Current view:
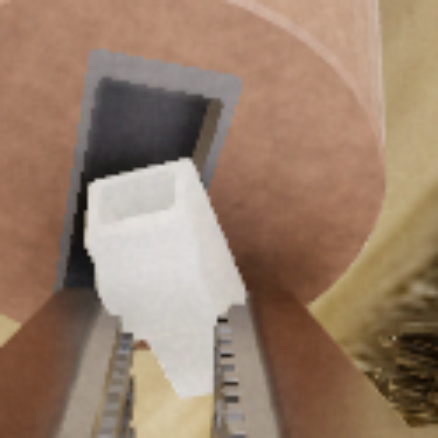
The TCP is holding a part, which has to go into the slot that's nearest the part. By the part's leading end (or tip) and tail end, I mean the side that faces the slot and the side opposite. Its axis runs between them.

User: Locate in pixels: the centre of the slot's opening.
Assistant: (134, 206)

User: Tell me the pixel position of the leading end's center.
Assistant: (184, 264)

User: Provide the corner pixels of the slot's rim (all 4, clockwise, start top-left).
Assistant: (98, 76), (225, 100), (162, 304), (63, 289)

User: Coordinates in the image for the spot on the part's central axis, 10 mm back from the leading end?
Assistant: (183, 347)

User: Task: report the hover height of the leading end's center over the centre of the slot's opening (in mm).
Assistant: 1 mm

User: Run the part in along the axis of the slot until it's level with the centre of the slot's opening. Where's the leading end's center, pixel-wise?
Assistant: (184, 259)

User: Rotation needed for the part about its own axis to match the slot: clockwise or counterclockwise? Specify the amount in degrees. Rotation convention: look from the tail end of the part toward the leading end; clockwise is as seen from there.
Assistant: Clockwise, 30°

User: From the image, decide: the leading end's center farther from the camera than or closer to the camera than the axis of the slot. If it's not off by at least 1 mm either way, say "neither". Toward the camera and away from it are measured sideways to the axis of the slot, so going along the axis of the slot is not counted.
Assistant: Farther

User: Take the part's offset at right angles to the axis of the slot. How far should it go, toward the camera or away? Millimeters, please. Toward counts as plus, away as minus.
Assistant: +7 mm
